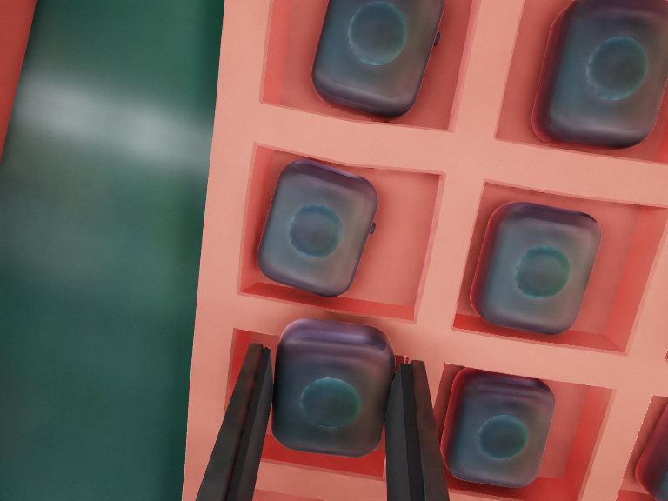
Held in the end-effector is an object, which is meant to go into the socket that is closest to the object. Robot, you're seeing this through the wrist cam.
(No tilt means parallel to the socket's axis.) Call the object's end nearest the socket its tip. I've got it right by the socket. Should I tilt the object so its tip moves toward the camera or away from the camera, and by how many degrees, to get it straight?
Tip away from the camera, 7.8°
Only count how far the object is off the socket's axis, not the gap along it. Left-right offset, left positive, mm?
-6.1 mm
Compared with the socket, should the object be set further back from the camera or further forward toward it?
Further back
